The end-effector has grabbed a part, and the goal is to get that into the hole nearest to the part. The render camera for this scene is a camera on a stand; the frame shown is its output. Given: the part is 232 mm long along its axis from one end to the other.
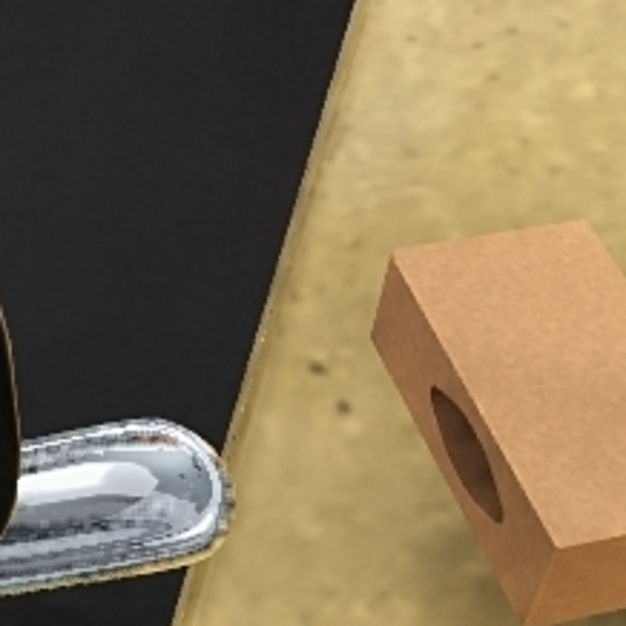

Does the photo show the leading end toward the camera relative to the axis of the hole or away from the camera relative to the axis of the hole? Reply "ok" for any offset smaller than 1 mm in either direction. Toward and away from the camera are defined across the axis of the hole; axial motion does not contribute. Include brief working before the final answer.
Leading end at [230, 477], hole at [465, 453]
Gap along the axis ≈ 31.8 mm
Pushed straight in, it lands at [484, 429]
Its miss has a component of 23.1 px toward the camera
Scale that way ≈ 3.55 px/mm
Offset = 23.1 / 3.55 = 6.5 mm
Final answer: toward
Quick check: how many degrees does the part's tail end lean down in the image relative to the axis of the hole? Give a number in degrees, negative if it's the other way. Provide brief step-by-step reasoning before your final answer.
Leading end at [230, 477]
10 mm back along its center line: [146, 492]
If it were straight, that would be at [146, 492]
The difference has a component of 0.2 px up in the image
At about 8.94 px/mm, that's 0.2 / 8.94 = 0.0 mm
Its tail end leans asin(0.0 / 10) = 0° that way
Final answer: 0
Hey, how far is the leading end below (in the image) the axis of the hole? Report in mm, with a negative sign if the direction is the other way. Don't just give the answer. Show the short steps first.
Leading end at [230, 477], hole at [465, 453]
Gap along the axis ≈ 31.8 mm
Pushed straight in, it lands at [484, 429]
Its miss has a component of 20.0 px up in the image
Scale that way ≈ 8.37 px/mm
Offset = 20.0 / 8.37 = 2.4 mm
Final answer: -2.4
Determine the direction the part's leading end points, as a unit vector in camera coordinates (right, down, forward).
[0.95, -0.17, 0.25]
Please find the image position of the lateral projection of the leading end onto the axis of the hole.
[218, 500]
